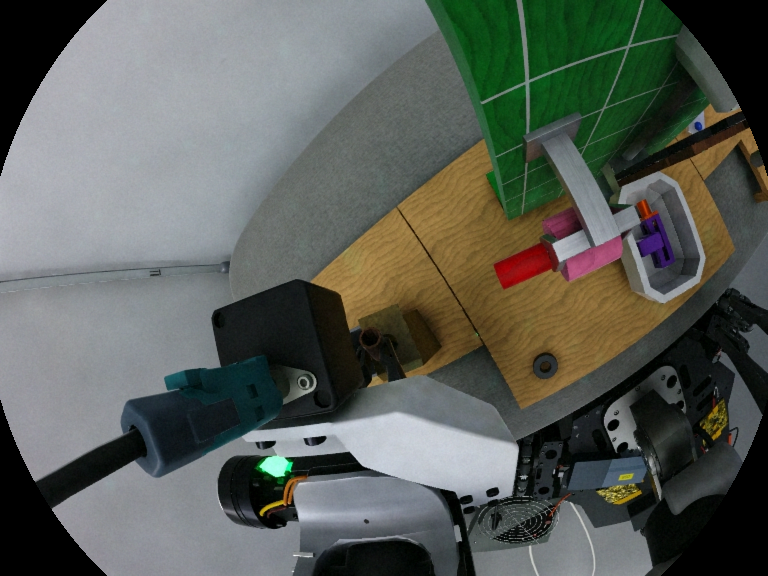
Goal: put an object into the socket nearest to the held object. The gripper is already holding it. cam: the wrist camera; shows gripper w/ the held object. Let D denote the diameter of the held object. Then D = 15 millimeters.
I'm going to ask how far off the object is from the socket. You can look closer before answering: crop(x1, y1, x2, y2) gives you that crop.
crop(320, 320, 420, 420)
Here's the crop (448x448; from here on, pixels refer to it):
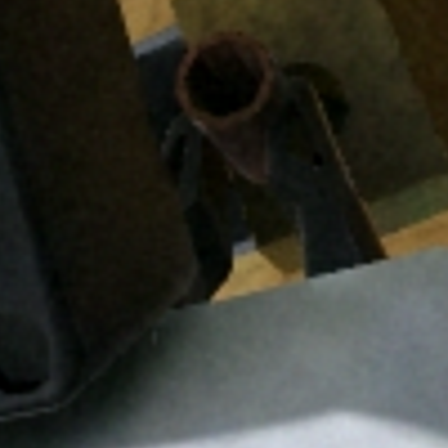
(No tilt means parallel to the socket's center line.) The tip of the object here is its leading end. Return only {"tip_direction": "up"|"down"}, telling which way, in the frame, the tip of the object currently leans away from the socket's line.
{"tip_direction": "down"}
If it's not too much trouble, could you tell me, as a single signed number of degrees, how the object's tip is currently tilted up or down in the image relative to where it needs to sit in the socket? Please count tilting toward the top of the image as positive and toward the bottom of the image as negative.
-2°
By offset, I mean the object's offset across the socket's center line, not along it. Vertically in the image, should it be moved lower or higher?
Higher
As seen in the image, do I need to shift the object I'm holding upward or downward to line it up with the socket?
upward
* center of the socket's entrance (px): (300, 108)
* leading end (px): (274, 143)
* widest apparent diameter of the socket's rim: 97 px
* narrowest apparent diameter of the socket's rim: 90 px
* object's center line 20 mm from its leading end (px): (242, 101)
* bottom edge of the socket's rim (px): (300, 154)
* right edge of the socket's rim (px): (348, 105)
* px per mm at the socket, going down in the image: 5.6
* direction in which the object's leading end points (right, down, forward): [0.24, 0.52, 0.82]
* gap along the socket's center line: 2.3 mm
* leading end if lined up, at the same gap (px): (297, 104)
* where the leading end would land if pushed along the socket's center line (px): (277, 146)
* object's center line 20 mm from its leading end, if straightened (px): (248, 106)
